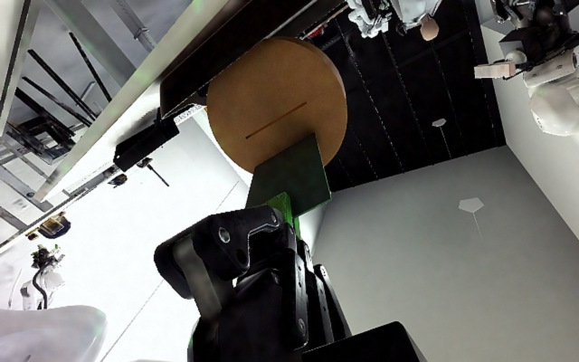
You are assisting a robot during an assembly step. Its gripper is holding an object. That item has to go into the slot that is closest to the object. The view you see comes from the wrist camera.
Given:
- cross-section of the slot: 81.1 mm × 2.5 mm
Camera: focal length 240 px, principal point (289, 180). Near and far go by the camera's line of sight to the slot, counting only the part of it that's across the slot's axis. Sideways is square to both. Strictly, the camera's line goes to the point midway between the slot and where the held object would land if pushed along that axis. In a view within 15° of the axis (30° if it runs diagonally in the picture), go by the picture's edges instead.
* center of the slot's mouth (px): (274, 121)
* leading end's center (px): (283, 150)
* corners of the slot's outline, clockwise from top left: (245, 137), (305, 101), (307, 103), (246, 139)
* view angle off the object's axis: 25 degrees
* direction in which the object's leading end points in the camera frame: [0.00, -0.54, 0.84]
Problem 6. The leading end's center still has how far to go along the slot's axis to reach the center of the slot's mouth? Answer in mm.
Can't tell exactly from this far: about 0 to 11 mm. A closer look would settle it.
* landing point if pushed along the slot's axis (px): (284, 148)
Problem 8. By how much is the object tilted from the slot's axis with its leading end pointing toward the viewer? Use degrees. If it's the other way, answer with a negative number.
-5
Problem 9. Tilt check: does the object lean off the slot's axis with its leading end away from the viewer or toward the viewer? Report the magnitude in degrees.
away, 5 degrees
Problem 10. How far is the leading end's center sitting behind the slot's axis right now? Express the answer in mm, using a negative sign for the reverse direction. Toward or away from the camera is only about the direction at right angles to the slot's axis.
22
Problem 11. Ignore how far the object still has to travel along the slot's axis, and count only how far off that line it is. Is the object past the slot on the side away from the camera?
Yes
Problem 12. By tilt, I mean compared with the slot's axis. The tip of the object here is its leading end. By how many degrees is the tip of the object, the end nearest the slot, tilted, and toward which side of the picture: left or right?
8° to the left
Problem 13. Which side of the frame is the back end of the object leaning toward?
Right
